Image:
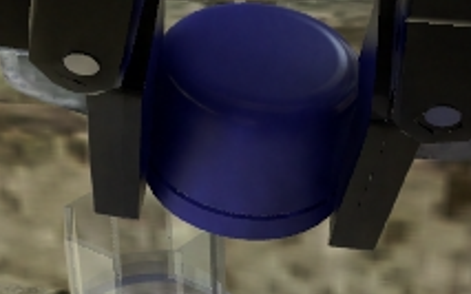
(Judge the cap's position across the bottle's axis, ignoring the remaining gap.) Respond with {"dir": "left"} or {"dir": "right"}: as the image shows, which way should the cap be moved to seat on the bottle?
{"dir": "left"}
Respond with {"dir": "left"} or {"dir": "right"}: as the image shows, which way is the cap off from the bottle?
{"dir": "right"}
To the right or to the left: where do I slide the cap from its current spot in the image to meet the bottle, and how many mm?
To the left, 16.3 mm
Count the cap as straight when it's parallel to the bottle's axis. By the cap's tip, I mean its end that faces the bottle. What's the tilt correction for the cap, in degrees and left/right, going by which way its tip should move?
7° right
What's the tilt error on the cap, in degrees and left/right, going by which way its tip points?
7° left
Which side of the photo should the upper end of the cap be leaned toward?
The left.
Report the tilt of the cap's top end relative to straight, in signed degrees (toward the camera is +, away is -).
+13°
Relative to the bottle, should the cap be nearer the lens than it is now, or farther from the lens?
Nearer
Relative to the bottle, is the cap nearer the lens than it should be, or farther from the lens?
Farther
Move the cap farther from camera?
No
